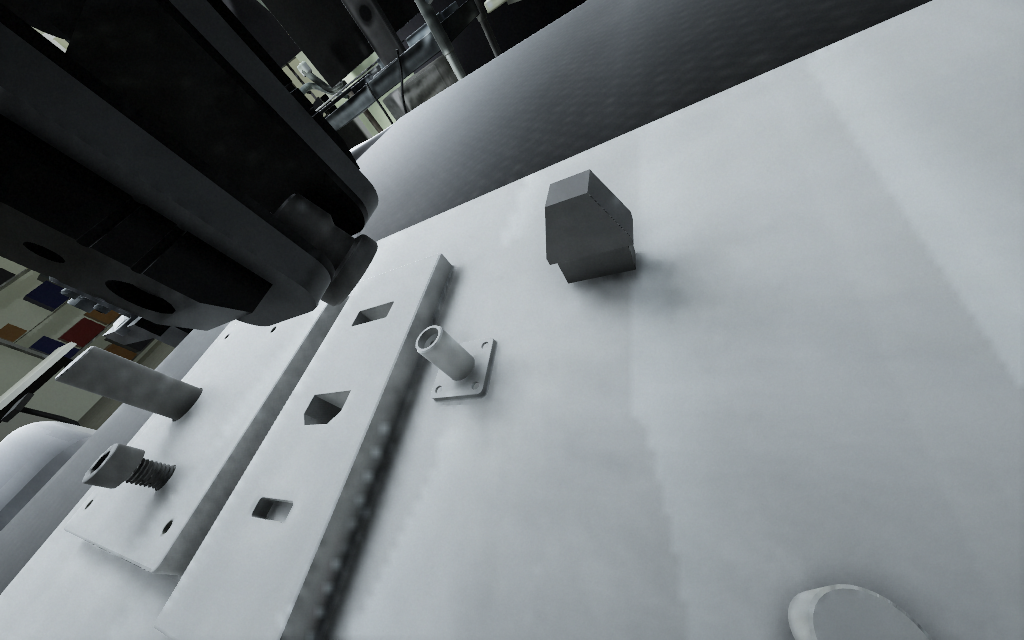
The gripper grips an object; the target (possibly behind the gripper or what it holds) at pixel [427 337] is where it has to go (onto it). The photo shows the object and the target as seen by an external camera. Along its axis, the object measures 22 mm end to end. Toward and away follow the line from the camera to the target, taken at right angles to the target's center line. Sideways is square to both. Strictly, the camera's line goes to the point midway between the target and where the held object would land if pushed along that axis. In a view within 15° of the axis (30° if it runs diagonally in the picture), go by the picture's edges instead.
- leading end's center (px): [357, 275]
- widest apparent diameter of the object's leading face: 77 px
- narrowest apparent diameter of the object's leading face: 10 px
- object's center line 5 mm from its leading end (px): [331, 259]
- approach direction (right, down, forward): [0.47, 0.59, 0.66]
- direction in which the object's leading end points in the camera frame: [0.69, 0.49, 0.53]
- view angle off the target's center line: 57°
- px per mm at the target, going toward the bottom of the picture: 4.1
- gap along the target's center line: 24 mm
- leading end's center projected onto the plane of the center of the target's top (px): [434, 341]
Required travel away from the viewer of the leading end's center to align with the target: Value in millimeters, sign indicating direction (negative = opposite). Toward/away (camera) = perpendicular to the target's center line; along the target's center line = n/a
3
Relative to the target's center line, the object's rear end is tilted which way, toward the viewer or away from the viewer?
away
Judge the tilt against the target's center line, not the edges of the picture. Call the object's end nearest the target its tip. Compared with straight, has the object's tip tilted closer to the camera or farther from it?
Closer to the camera.
